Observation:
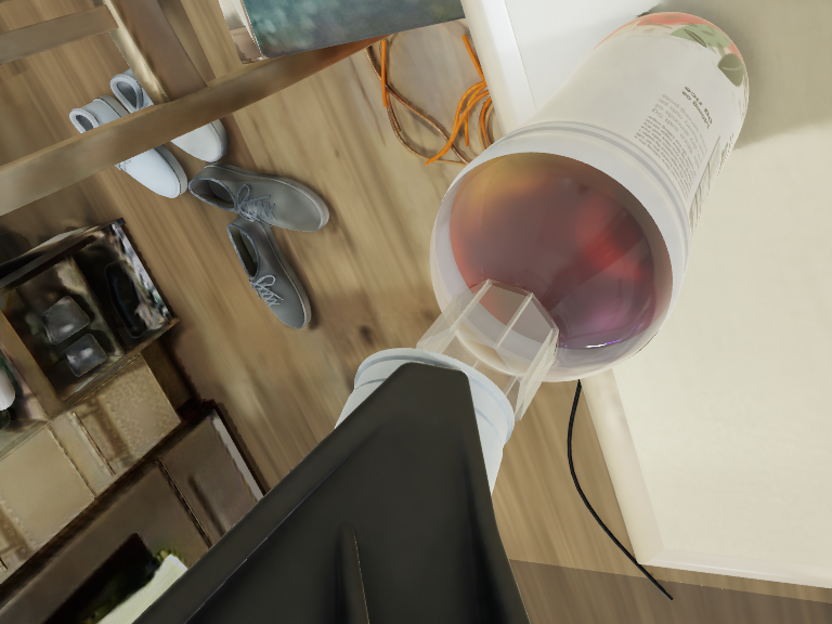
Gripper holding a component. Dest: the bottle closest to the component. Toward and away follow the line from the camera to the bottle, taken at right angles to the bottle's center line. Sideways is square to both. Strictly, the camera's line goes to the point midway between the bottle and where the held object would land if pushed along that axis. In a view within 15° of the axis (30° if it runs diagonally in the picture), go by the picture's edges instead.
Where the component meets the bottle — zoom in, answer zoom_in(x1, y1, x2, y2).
zoom_in(320, 260, 560, 500)
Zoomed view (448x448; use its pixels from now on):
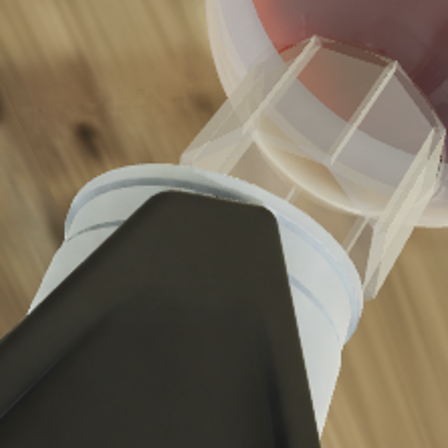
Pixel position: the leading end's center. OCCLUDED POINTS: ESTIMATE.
[213, 262]
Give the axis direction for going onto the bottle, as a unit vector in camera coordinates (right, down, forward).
[0.46, -0.51, 0.72]
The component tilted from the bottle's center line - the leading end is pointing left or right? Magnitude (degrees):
13 deg left
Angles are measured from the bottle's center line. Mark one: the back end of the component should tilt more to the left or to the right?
left
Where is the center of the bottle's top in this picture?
[275, 226]
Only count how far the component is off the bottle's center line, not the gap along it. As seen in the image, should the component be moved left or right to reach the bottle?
Right
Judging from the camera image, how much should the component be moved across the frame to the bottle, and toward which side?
3.1 mm toward the right
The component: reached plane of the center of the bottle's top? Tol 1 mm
no
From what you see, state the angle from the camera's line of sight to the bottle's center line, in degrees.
45
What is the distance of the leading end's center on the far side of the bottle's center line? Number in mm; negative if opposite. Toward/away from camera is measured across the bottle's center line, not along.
-0.8
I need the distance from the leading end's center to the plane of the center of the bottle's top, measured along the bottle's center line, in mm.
10.3
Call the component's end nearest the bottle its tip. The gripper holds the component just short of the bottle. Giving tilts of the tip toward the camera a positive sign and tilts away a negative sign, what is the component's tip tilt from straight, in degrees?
+9°
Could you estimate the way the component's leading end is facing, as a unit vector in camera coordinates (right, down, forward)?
[0.32, -0.73, 0.61]
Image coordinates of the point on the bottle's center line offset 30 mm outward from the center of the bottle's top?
[143, 413]
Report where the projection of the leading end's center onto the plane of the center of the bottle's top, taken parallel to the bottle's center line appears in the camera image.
[255, 205]
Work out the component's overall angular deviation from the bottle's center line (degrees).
16
